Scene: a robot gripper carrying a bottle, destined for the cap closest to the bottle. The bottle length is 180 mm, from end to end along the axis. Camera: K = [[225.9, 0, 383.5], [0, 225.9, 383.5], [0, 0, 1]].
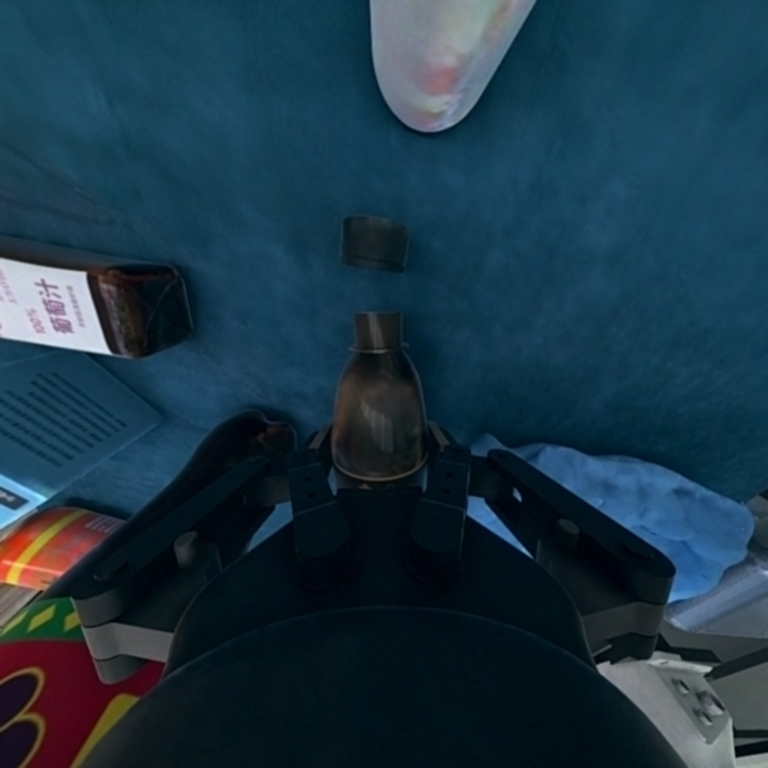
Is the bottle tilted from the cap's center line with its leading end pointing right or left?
left
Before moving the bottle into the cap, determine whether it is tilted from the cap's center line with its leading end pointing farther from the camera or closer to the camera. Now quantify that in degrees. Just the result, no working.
farther, 9 deg
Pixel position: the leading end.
(377, 312)
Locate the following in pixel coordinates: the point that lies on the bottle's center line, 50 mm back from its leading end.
(379, 402)
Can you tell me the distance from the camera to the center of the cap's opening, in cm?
12.1 cm
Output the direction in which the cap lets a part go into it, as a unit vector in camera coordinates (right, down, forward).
[0.14, -0.89, -0.44]
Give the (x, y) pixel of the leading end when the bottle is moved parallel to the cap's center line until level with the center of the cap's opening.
(382, 270)
